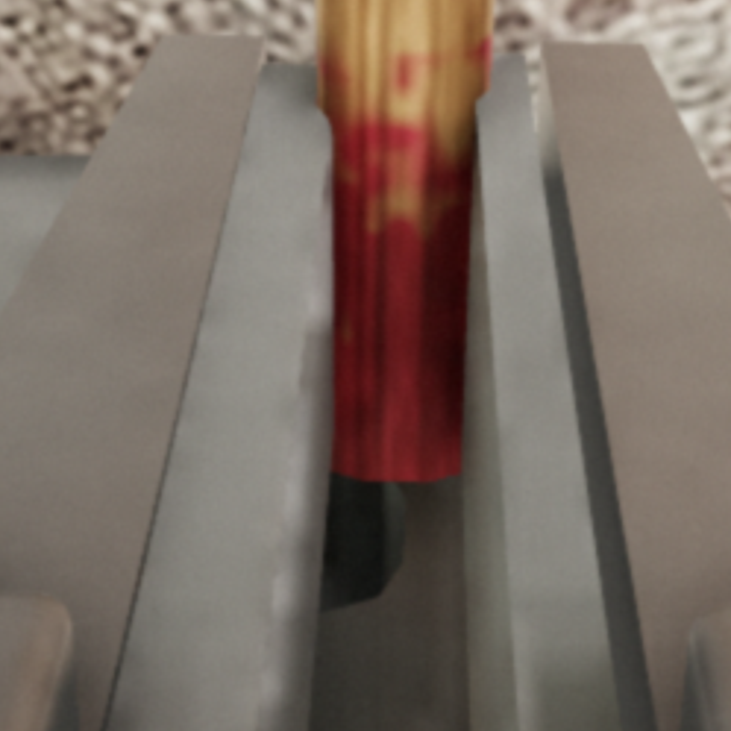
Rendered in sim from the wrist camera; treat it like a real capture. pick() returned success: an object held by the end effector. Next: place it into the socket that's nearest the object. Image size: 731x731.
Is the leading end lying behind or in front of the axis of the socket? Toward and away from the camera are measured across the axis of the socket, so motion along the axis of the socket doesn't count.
In front
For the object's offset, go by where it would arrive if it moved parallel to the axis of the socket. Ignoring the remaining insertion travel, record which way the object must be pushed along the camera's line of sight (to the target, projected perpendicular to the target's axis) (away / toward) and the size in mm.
Away, 2.1 mm
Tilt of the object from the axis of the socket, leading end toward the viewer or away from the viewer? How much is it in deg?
Away, 1.4°
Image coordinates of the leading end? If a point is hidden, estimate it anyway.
(396, 450)
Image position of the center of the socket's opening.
(279, 527)
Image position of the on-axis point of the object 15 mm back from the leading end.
(402, 139)
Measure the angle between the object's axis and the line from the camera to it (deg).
51.7°
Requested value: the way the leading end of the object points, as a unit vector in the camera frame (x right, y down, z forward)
[-0.02, 0.84, 0.54]
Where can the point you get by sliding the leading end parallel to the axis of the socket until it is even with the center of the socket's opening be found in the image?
(395, 554)
